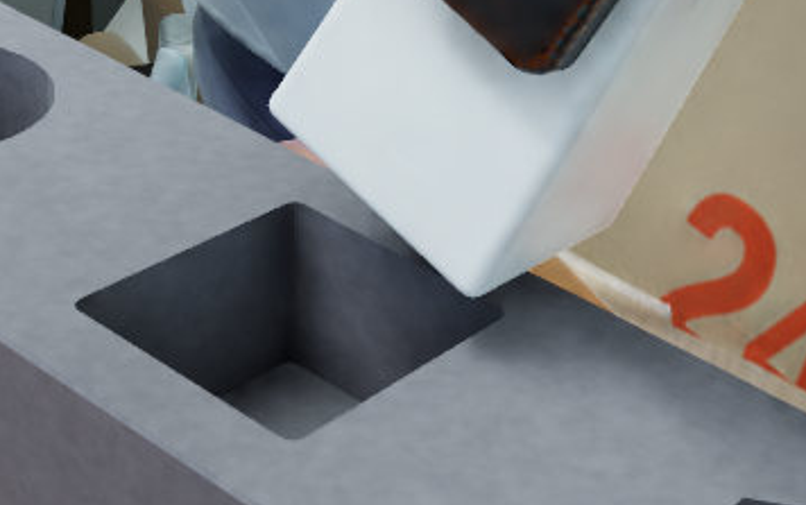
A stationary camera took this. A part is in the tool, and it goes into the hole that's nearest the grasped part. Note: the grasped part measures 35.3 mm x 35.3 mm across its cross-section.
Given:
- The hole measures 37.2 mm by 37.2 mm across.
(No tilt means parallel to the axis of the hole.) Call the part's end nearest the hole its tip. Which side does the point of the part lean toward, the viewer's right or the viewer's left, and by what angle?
The viewer's left, 23°

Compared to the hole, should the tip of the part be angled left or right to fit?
Right.

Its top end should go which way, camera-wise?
Away from the camera.

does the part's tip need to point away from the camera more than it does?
no

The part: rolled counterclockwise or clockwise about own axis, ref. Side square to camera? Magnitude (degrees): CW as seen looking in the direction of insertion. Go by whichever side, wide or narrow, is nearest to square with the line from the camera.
20° clockwise

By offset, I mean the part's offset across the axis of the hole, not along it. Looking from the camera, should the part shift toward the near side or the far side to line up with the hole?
Near side

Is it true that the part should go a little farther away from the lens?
No

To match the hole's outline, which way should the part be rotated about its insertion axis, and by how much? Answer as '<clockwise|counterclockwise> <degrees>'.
clockwise 5

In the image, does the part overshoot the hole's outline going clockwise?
No.
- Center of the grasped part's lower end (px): [444, 171]
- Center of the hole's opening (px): [294, 308]
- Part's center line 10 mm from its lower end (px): [481, 112]
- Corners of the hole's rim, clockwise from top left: [68, 304], [295, 199], [510, 313], [292, 444]
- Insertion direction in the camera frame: [-0.11, 0.86, 0.50]
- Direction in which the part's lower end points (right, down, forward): [-0.49, 0.71, 0.50]
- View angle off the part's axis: 59°
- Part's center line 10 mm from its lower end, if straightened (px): [450, 100]
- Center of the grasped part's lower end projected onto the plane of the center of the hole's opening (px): [437, 252]
